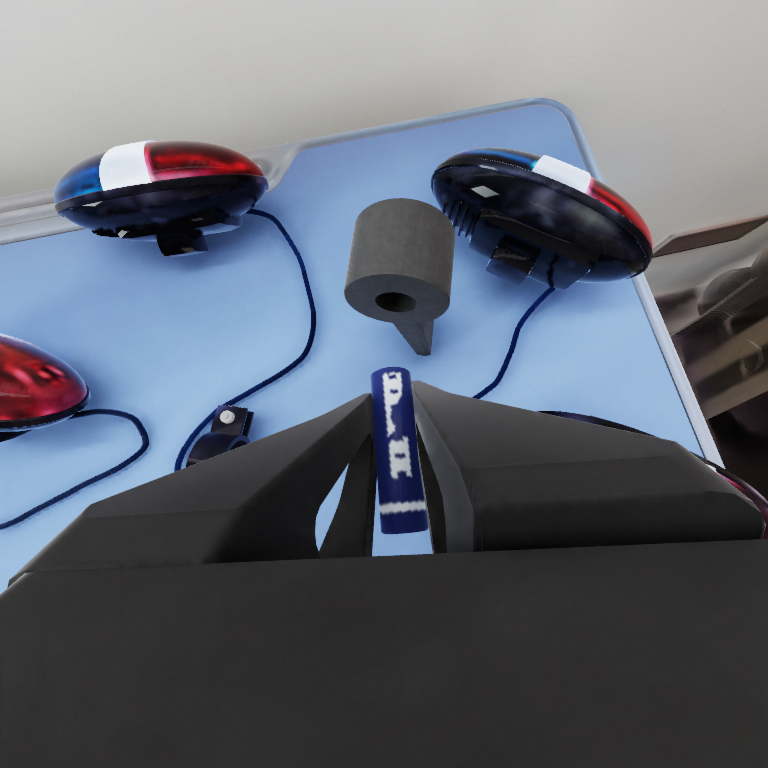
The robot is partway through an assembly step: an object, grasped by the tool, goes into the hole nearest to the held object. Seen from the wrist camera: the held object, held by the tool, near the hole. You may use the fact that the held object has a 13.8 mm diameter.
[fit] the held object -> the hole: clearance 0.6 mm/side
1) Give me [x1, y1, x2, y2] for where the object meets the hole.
[230, 250, 540, 560]
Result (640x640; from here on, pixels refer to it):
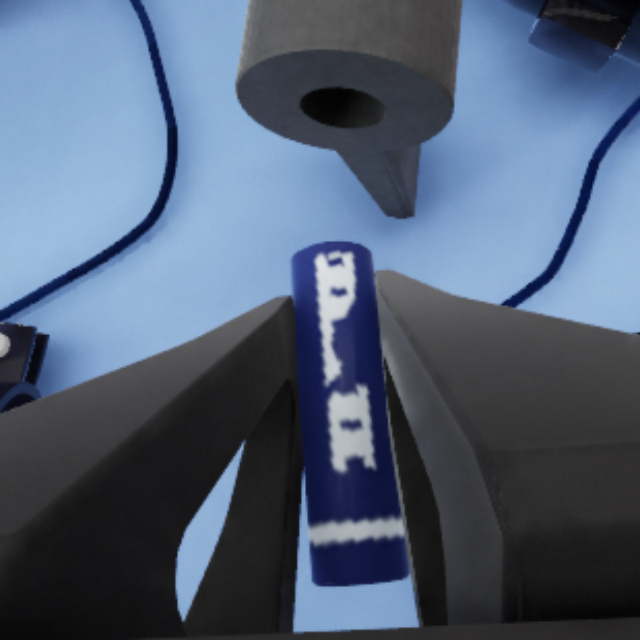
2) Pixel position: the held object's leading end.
(330, 251)
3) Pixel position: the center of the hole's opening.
(342, 109)
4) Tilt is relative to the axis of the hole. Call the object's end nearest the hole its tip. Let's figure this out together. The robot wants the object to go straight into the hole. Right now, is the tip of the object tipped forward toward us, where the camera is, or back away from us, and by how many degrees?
Back away from us, 10 degrees.
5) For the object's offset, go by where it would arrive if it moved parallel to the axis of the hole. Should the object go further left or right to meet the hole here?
left
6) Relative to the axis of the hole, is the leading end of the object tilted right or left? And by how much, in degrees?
left, 11 deg
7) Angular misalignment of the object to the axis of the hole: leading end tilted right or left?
left
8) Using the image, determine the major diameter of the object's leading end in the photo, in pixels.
83 px
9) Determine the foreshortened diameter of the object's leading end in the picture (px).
33 px
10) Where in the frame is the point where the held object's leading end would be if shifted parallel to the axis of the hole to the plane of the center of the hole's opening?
(346, 111)
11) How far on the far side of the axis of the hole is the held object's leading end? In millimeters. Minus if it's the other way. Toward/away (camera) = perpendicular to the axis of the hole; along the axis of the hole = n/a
+0.8
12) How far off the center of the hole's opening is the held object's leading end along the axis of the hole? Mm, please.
25.5 mm
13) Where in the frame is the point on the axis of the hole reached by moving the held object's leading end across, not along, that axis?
(325, 250)
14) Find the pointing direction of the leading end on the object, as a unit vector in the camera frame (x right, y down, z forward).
[-0.08, -0.93, 0.37]
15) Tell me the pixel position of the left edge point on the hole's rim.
(299, 104)
